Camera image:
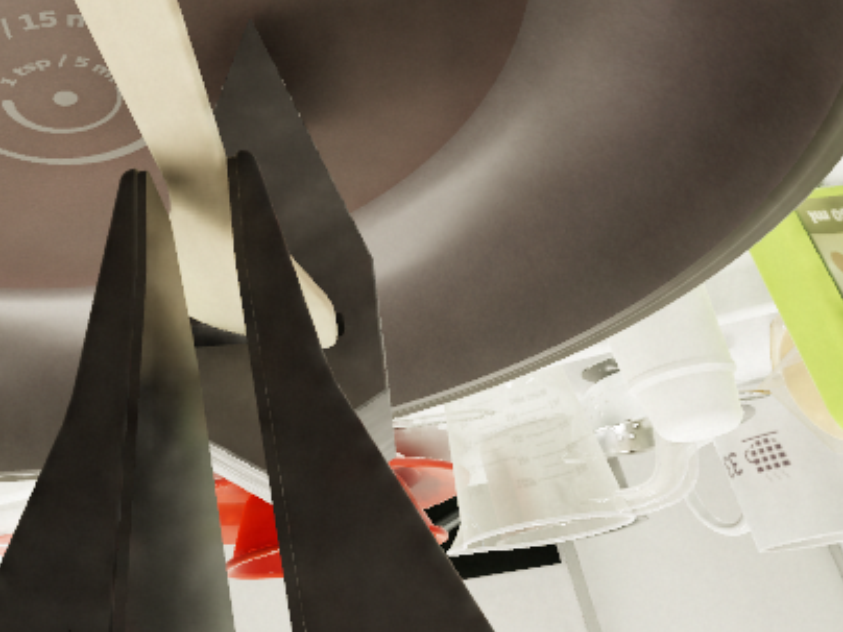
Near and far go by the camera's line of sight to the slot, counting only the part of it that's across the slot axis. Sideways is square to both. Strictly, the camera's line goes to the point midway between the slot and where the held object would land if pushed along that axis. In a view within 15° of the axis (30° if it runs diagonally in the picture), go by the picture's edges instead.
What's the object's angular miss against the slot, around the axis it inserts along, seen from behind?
17 degrees clockwise
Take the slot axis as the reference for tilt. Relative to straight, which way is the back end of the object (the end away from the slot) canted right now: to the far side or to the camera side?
Camera side
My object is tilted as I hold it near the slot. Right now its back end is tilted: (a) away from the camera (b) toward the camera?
b
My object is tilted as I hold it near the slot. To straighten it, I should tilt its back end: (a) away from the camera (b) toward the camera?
a
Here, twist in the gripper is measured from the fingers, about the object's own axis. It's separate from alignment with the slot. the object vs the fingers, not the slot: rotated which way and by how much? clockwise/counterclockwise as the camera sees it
clockwise, 22°
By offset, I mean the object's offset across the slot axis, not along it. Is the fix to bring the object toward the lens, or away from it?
Away from the lens, 2.0 mm.
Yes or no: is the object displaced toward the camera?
Yes
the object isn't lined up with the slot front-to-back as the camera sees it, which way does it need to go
back, away from the camera
